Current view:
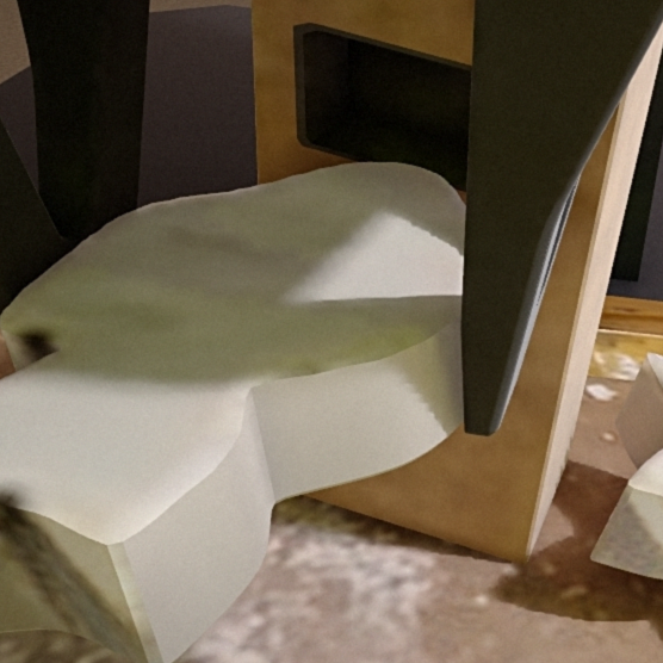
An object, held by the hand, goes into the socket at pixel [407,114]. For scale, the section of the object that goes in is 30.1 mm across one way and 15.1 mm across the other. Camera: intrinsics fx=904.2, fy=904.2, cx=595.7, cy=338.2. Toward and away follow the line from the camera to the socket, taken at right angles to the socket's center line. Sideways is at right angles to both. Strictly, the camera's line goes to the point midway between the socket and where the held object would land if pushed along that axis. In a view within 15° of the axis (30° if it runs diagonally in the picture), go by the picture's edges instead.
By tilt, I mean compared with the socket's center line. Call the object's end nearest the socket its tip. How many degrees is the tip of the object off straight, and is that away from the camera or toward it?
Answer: 3°, away from the camera
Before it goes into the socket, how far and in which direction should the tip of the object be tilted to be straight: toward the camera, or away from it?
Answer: 3° toward the camera
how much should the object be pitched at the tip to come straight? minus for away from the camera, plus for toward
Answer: +3°
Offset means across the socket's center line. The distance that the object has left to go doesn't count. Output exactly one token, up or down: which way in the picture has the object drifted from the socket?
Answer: down
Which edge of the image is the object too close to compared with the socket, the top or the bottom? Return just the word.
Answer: bottom
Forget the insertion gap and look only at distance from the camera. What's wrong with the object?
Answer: Too far from the camera.
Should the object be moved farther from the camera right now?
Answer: No
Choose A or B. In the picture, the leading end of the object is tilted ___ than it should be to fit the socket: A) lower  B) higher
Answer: A
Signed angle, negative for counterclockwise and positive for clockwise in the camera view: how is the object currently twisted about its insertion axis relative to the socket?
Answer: -8°
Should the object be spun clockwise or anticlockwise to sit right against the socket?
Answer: clockwise
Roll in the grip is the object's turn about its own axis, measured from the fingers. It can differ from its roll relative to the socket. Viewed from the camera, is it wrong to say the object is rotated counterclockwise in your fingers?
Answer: No
